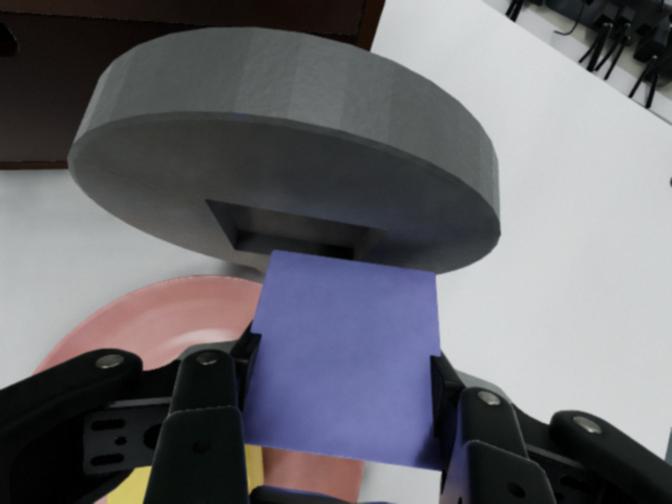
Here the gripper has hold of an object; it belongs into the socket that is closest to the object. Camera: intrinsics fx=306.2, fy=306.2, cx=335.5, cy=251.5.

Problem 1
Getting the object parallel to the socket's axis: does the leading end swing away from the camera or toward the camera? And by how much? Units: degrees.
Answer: toward, 17°
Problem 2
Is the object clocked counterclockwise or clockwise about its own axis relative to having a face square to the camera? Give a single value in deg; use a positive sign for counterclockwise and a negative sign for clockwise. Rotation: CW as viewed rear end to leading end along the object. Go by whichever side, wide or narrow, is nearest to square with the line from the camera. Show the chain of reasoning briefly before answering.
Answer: Across its leading end, its midline runs from (278, 285) to (411, 304)
Square to the camera, that would run from (279, 287) to (413, 302)
So it's rolled about 4° clockwise
Answer: -4
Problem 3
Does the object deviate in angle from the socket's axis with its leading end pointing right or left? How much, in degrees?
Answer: right, 1°
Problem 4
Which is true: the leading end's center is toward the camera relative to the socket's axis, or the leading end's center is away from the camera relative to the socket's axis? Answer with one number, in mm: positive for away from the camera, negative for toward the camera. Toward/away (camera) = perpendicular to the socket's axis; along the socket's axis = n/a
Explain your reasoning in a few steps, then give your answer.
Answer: Leading end at (345, 294), socket at (297, 242)
Gap along the axis ≈ 17.8 mm
Pushed straight in, it lands at (349, 255)
Its miss has a component of 6.5 px away from the camera
Scale that way ≈ 0.63 px/mm
Offset = 6.5 / 0.63 = 10.3 mm
Answer: +10.3
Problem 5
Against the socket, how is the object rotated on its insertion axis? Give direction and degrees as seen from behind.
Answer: Anticlockwise 7°
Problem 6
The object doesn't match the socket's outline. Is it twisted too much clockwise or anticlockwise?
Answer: anticlockwise
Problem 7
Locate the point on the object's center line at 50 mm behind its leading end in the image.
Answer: (331, 424)
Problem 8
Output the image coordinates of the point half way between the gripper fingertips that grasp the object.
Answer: (340, 340)
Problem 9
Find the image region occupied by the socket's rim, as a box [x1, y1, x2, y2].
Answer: [204, 198, 390, 267]
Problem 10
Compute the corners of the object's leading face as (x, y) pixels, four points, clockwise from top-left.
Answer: (272, 247), (436, 271), (395, 326), (282, 310)
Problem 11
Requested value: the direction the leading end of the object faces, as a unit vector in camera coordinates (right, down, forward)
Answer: [0.12, -0.83, 0.54]
